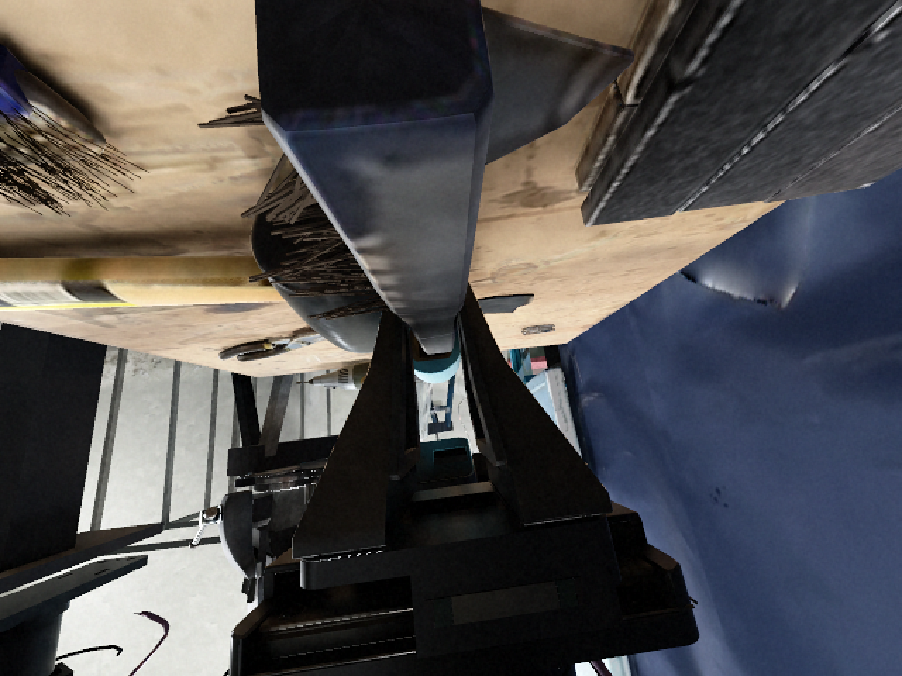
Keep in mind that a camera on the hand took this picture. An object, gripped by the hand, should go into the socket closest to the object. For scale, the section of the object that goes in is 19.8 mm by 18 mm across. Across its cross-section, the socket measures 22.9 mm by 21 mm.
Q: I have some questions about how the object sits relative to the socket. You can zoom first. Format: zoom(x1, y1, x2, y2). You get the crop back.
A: zoom(350, 240, 500, 390)
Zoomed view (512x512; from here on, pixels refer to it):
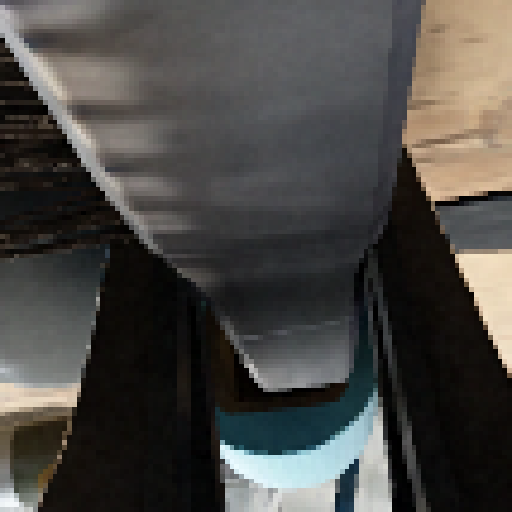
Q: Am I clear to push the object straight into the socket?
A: Not yet. Swing the object's tail end 5° up in the image, pivoting on its leading end. Shift the object 5.5 mm left. Then slide it straight in.
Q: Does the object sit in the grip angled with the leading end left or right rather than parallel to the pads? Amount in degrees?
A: 0°
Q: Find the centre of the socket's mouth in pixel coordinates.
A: (275,347)
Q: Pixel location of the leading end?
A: (300,343)
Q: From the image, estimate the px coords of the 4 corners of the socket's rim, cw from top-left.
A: (215,304), (325,292), (336,391), (223,404)
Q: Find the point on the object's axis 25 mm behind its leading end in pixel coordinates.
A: (295,320)
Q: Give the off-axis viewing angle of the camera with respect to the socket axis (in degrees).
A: 14
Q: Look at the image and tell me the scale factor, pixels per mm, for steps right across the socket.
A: 4.9
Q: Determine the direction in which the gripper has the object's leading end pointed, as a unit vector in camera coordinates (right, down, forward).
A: [-0.01, 0.17, 0.99]
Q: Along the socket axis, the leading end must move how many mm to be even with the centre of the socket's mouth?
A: Unclear from nearly end-on: roughly 0 to 19 mm. A look from the side would settle it.
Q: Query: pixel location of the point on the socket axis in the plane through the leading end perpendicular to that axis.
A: (273,340)
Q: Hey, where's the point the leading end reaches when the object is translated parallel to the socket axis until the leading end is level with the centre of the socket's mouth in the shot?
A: (301,349)
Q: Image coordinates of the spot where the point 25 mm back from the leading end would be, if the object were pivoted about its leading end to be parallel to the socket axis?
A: (294,309)
